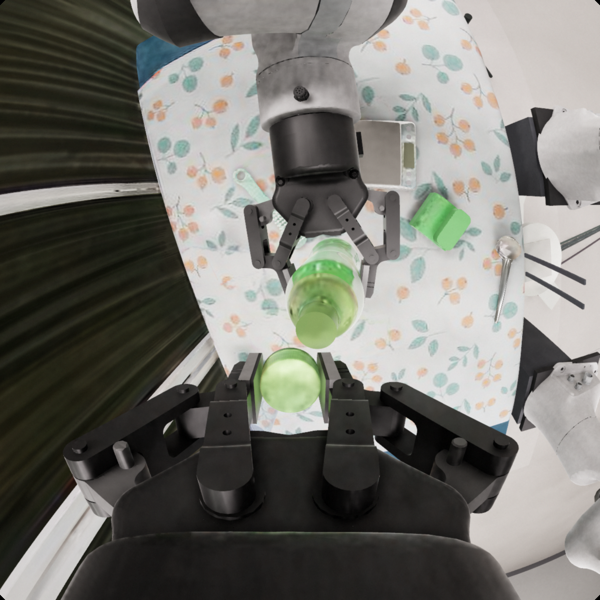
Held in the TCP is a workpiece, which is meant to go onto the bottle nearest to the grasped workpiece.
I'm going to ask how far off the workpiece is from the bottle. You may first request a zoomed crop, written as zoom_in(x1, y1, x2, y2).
zoom_in(220, 300, 350, 430)
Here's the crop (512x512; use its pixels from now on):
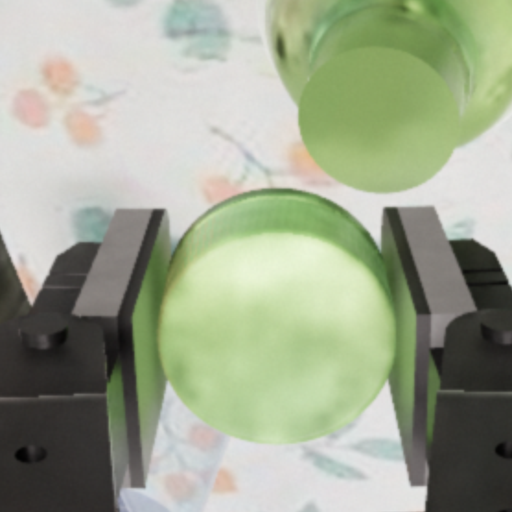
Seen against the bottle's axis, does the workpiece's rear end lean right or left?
Right
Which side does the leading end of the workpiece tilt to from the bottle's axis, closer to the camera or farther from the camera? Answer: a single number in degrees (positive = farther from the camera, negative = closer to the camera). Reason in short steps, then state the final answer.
If it were straight, the workpiece would be seen about 37° from end-on
It's seen about 22° from end-on
Its rear end leans 37 - 22 = 15° closer to the camera, so its leading end points farther from the camera
Final answer: 15
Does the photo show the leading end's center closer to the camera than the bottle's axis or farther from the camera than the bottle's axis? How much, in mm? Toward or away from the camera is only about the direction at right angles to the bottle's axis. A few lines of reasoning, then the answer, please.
Leading end at (277, 293), bottle at (378, 122)
Gap along the axis ≈ 31.6 mm
Pushed straight on, it lands at (316, 182)
Its miss has a component of 75.6 px farther from the camera
Scale that way ≈ 5.58 px/mm
Offset = 75.6 / 5.58 = 13.5 mm
Final answer: Farther, 13.5 mm
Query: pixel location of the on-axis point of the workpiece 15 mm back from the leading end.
(277, 338)
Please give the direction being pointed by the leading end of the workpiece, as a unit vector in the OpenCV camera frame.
[-0.03, -0.13, 0.99]
